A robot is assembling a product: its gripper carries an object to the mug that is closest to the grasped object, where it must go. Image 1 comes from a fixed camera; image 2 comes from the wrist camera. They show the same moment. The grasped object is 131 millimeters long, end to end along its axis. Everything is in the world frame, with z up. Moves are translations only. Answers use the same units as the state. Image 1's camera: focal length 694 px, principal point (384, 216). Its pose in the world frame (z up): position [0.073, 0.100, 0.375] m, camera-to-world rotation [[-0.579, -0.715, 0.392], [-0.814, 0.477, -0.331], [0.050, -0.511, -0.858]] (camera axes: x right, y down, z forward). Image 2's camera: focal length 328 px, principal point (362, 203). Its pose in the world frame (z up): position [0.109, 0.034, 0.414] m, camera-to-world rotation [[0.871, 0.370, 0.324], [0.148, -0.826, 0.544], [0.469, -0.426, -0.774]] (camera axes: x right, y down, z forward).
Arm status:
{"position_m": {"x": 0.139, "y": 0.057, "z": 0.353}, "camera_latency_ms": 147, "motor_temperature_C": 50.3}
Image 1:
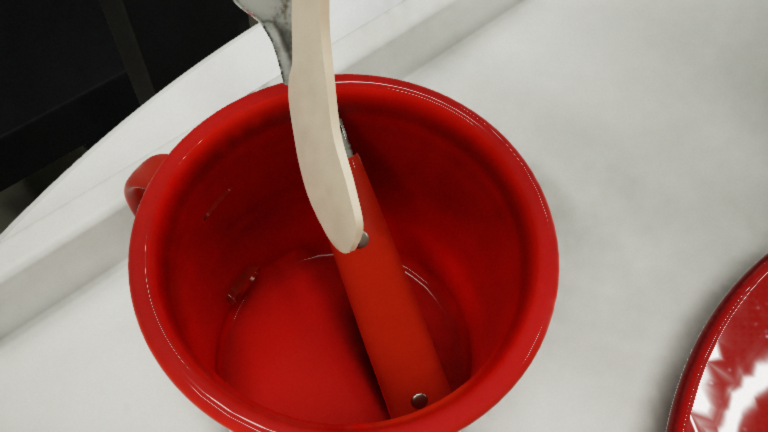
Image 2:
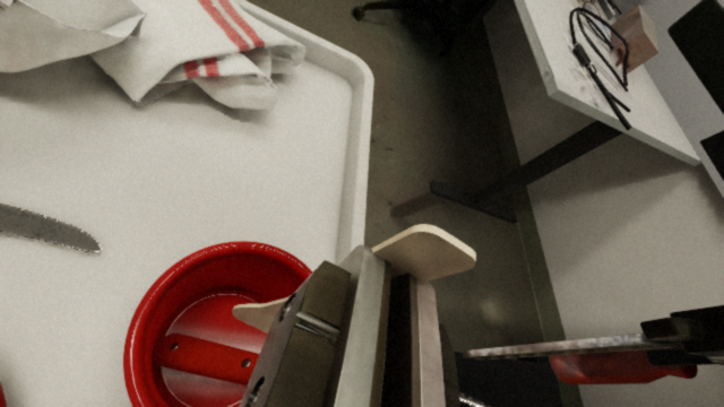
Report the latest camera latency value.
147 ms
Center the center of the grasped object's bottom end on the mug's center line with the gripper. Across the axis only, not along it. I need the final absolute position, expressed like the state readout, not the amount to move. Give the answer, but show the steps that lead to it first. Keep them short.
Now at {"x": 0.139, "y": 0.057, "z": 0.353}
Move by {"x": -0.005, "y": -0.004, "z": 0.000}
x: 0.139 - 0.005 = 0.134
y: 0.057 - 0.004 = 0.053
z: 0.353 + 0.000 = 0.353
Final answer: {"x": 0.134, "y": 0.053, "z": 0.353}
